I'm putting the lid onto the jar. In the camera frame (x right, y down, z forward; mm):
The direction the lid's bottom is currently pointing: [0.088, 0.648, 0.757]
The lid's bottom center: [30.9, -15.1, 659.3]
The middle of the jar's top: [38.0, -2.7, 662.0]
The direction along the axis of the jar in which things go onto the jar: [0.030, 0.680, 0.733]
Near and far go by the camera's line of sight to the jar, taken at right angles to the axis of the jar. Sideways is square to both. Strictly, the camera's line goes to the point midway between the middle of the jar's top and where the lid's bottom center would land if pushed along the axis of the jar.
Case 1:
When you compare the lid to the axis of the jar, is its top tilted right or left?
Left

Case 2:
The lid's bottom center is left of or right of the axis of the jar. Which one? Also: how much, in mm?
7 mm left

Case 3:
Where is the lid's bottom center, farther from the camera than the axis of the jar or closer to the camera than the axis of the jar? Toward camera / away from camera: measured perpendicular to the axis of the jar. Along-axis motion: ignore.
Farther

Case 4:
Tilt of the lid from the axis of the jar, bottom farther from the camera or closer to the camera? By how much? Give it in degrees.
2 degrees farther
